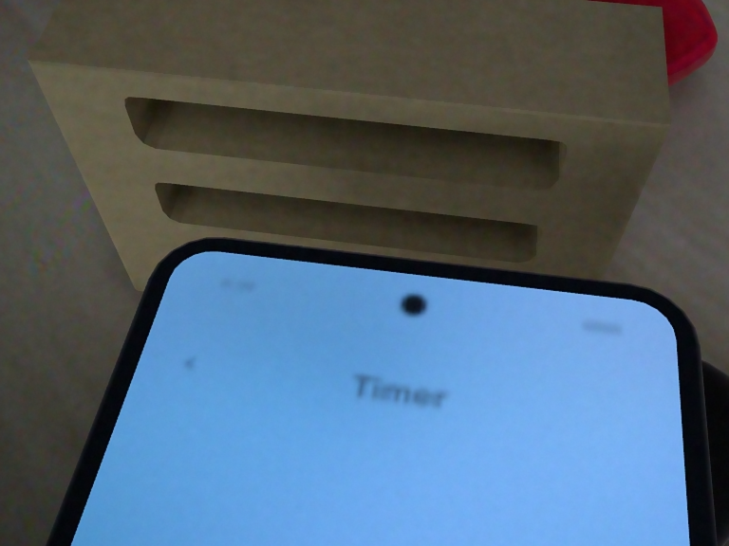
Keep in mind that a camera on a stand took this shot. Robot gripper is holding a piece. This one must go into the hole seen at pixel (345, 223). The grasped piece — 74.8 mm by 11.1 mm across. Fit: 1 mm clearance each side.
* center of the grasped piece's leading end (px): [420, 275]
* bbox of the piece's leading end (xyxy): [192, 228, 667, 322]
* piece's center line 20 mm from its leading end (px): [401, 400]
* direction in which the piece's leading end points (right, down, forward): [0.16, -0.81, 0.56]
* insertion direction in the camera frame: [0.15, -0.83, 0.54]
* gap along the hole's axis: 30.7 mm
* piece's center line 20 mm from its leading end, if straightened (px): [403, 402]
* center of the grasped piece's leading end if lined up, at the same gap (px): [316, 359]
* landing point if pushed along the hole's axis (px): [441, 121]
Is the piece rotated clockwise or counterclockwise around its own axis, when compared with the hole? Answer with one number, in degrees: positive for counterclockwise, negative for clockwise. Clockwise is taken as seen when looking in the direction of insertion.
+1
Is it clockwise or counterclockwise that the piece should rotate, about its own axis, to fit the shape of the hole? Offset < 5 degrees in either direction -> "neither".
neither
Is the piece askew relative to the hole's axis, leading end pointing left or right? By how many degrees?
1 degree right
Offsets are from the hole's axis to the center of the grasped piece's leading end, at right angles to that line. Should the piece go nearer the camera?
No
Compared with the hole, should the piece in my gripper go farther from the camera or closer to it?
It should go farther from the camera.
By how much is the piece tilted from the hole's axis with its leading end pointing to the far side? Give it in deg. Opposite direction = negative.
+1
